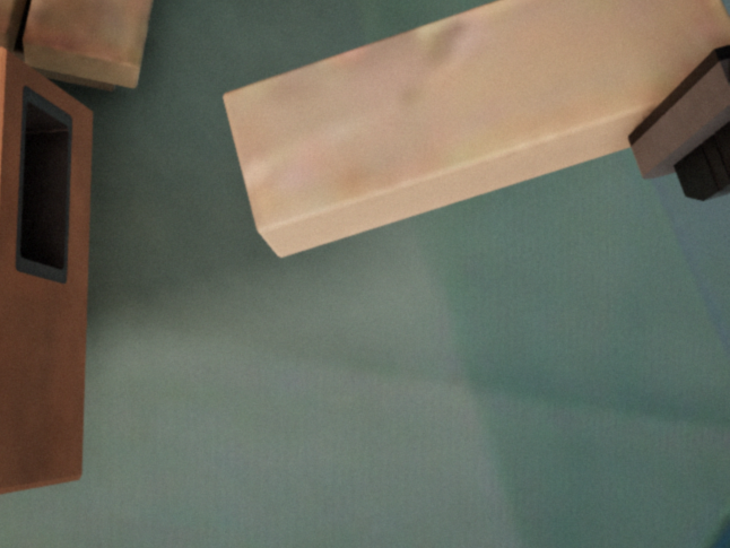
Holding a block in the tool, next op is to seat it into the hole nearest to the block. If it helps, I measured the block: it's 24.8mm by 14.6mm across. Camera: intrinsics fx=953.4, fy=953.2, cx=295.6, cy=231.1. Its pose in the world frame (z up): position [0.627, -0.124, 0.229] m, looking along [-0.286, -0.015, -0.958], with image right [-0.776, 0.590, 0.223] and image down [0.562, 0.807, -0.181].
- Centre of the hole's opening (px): (45, 188)
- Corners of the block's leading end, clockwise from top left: (220, 92), (244, 129), (278, 260), (256, 233)
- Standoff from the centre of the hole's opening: 35.7 mm
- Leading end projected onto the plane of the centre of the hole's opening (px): (45, 189)
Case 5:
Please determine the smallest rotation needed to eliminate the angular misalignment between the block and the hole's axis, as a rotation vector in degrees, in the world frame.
[-4, 5, -14]
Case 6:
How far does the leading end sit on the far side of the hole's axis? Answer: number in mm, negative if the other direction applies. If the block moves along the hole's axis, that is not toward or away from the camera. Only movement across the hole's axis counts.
-0.2
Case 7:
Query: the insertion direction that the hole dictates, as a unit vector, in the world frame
[0.73, -0.54, -0.42]
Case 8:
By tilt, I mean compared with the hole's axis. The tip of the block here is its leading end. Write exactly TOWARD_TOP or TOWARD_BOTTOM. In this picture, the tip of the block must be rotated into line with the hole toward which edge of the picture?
TOWARD_TOP
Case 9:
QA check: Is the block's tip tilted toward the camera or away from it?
The tip is tilted 6° toward the camera.
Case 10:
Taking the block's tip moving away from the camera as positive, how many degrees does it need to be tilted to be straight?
6°
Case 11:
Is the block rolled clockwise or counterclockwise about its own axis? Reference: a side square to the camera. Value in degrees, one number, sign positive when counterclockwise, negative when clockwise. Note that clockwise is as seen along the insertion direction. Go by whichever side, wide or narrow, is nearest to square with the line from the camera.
-25
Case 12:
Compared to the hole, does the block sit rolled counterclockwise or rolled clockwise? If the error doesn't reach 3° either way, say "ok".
Clockwise
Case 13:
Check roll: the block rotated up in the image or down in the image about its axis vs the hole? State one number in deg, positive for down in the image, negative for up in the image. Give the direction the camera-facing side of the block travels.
-8
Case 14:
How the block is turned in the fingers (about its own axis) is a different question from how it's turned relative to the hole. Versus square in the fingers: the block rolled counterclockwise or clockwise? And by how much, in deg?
Clockwise, 8°
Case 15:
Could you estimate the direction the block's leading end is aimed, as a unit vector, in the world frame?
[0.87, -0.32, -0.38]
